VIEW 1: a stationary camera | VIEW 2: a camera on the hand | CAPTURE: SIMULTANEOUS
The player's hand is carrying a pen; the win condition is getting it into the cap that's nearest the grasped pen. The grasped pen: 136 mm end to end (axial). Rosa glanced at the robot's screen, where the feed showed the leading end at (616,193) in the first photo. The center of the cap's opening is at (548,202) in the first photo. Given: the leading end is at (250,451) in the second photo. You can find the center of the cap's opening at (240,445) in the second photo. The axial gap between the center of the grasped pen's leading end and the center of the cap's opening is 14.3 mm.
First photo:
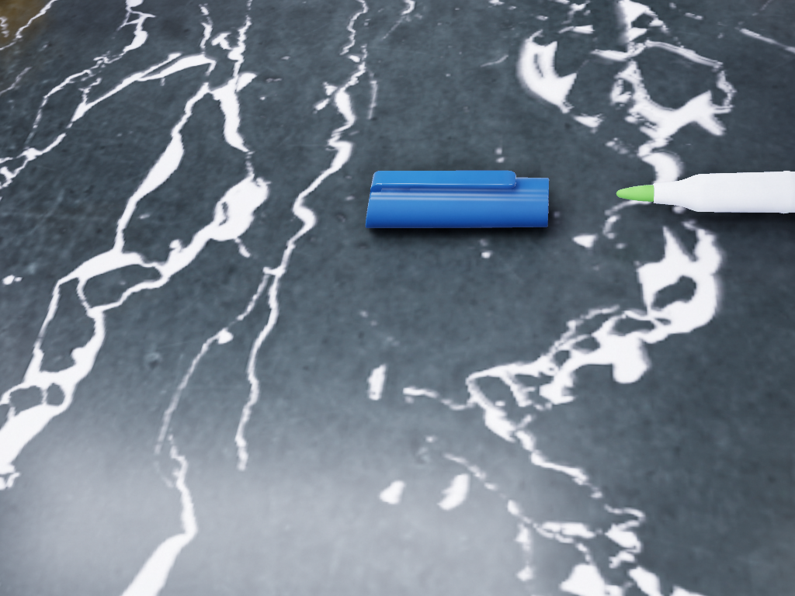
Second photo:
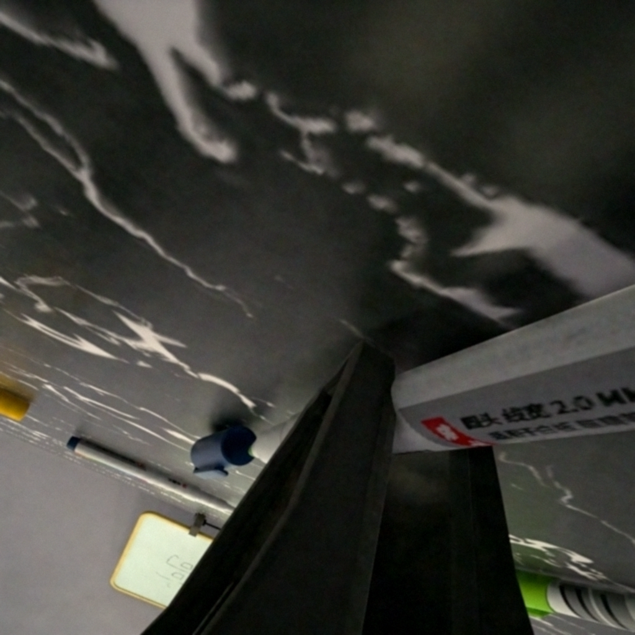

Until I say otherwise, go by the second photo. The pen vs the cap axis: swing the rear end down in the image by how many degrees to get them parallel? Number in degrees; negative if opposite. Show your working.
Leading end at (250,451)
50 mm back along its center line: (335,430)
If it were straight, that would be at (338,432)
The difference has a component of 2.0 px up in the image
At about 6.18 px/mm, that's 2.0 / 6.18 = 0.3 mm
Its rear end leans asin(0.3 / 50) = 0° that way
Answer: 0
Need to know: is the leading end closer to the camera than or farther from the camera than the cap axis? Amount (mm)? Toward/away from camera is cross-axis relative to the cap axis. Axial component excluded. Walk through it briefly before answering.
The second photo: leading end at (250,451), cap at (240,445)
The first photo: leading end at (616,193), cap at (548,202)
Let g be the gap along the axis, d the offset away from the second photo's camera, and s the offset downward in the second photo
s ≈ 2.0 mm
In the second photo it looks 2.3 mm out along the axis: 0.28 g + 0.96 d - 0.02 s = 2.3
In the first photo it looks 14.3 mm out along the axis: 1.0 g = 14.3
Solving: g = 14.3 mm, d = -1.7 mm
Answer: 1.7 mm closer
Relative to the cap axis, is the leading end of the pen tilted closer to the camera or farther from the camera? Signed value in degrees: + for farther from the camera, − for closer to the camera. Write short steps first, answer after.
If it were straight, the pen would be seen about 17° from end-on
It's seen about 17° from end-on
Its rear end leans 17 - 17 = 0°
Answer: 0
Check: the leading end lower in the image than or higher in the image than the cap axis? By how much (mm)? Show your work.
Leading end at (250,451), cap at (240,445)
Gap along the axis ≈ 14.3 mm
Pushed straight in, it lands at (235,454)
Its miss has a component of 7.5 px down in the image
Scale that way ≈ 3.74 px/mm
Offset = 7.5 / 3.74 = 2.0 mm
Answer: 2.0 mm lower
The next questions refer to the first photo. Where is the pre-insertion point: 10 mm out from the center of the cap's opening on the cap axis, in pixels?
(594,202)
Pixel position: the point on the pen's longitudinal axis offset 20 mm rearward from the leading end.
(714,192)
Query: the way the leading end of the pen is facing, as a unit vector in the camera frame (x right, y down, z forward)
[-0.98, -0.01, 0.17]
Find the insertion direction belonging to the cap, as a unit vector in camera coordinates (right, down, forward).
[-0.98, -0.02, 0.18]
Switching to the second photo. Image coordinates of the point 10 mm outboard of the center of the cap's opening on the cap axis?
(250,443)
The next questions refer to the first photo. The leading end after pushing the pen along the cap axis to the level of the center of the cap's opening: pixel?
(548,193)
